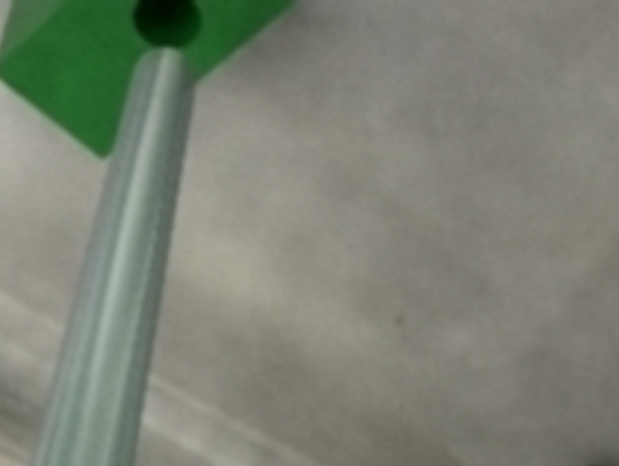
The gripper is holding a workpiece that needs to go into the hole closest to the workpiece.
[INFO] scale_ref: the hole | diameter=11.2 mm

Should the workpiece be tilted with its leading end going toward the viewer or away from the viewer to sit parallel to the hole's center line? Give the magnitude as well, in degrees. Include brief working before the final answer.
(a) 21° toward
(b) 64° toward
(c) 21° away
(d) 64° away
If it were straight, the workpiece would be seen about 39° from end-on
It's seen about 18° from end-on
Its tail end leans 39 - 18 = 21° toward the viewer, so its leading end points away from the viewer
So: a

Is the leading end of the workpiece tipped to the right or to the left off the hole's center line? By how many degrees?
0°

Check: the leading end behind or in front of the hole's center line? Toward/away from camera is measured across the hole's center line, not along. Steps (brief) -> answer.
Leading end at (164, 79), hole at (167, 19)
Gap along the axis ≈ 18.8 mm
Pushed straight in, it lands at (181, 5)
Its miss has a component of 17.4 px toward the viewer
Scale that way ≈ 5.24 px/mm
Offset = 17.4 / 5.24 = 3.3 mm
So: in front
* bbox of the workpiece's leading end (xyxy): [132, 47, 196, 110]
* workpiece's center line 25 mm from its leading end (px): (152, 134)
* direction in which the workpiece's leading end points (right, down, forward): [0.12, -0.54, 0.83]
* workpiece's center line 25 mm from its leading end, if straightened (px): (140, 188)
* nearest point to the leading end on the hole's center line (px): (150, 94)
